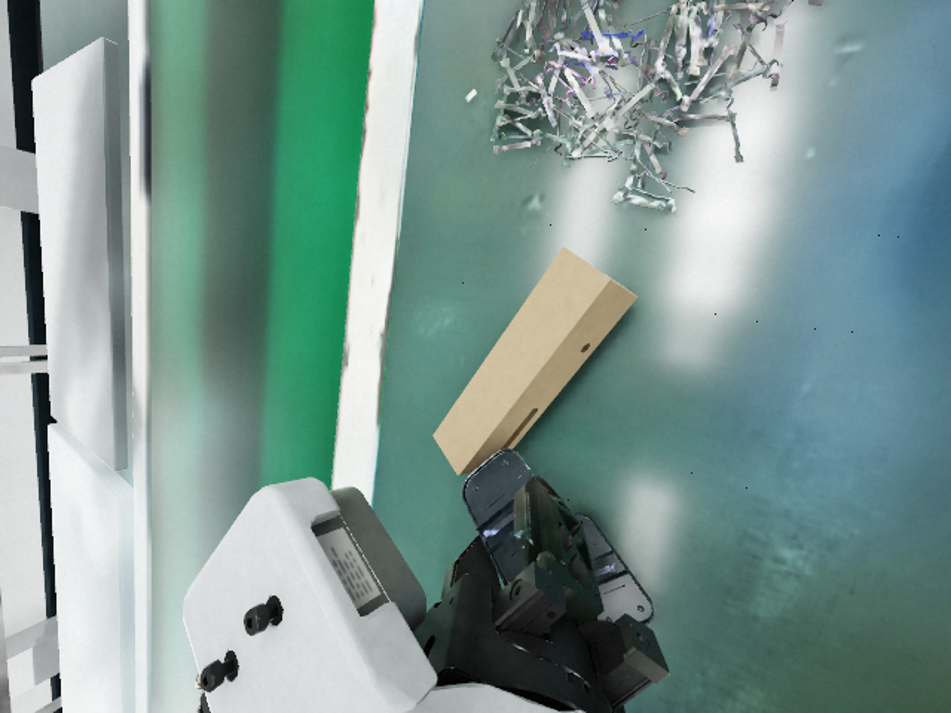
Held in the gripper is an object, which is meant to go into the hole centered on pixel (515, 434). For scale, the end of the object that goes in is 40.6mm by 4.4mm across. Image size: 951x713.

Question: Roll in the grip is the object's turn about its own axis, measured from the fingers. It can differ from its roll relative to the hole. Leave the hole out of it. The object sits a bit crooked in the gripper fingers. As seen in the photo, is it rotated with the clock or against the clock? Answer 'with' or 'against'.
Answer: with
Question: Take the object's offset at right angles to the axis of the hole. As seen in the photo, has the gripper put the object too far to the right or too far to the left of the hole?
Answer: It has put it too far to the left.
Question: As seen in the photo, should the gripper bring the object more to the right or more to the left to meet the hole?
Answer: It should bring it more to the right.
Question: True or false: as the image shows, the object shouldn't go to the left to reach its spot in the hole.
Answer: True
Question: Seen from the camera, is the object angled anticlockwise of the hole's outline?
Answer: No
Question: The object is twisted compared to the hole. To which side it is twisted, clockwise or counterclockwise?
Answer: Clockwise
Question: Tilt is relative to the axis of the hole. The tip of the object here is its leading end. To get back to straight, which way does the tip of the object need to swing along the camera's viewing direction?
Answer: Toward the camera
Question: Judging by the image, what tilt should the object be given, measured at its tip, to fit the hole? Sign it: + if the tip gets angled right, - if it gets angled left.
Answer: -3°
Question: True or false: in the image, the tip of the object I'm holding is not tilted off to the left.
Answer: True
